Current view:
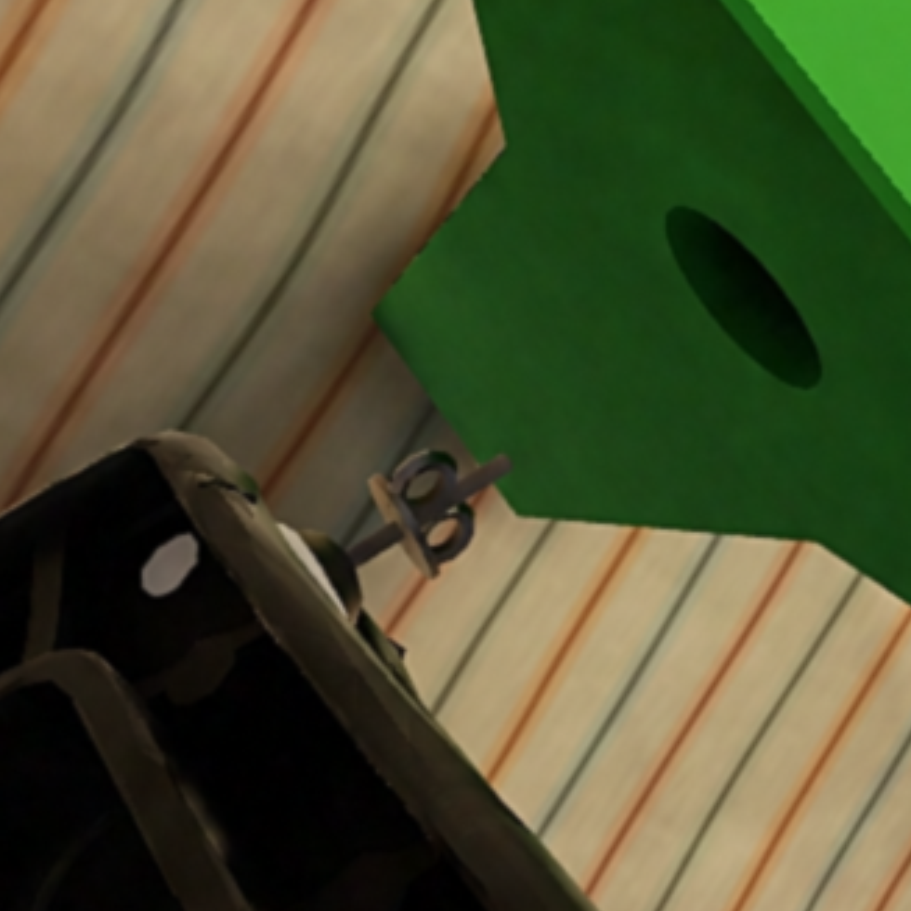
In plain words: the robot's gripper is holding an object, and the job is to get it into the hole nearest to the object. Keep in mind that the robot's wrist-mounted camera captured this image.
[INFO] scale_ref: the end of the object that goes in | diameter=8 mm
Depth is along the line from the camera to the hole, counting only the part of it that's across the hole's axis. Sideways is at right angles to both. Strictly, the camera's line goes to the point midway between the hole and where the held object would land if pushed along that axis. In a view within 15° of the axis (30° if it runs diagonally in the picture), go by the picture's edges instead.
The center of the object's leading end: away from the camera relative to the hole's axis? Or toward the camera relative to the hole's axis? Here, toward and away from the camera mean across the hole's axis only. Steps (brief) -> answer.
Leading end at [510, 459], hole at [740, 297]
Gap along the axis ≈ 10.8 mm
Pushed straight in, it lands at [711, 308]
Its miss has a component of 29.6 px away from the camera
Scale that way ≈ 7.64 px/mm
Offset = 29.6 / 7.64 = 3.9 mm
Answer: away
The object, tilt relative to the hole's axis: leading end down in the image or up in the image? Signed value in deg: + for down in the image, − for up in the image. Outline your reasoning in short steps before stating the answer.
Leading end at [510, 459]
10 mm back along its center line: [306, 587]
If it were straight, that would be at [317, 604]
The difference has a component of 20.3 px up in the image
At about 25.33 px/mm, that's 20.3 / 25.33 = 0.8 mm
Its tail end leans asin(0.8 / 10) = 5° that way, so its leading end points down in the image
Answer: 5
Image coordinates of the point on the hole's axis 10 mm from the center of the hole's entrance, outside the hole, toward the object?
[547, 443]
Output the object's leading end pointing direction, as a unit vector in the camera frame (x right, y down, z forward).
[0.86, -0.49, 0.17]
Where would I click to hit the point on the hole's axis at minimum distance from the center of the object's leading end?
[530, 455]
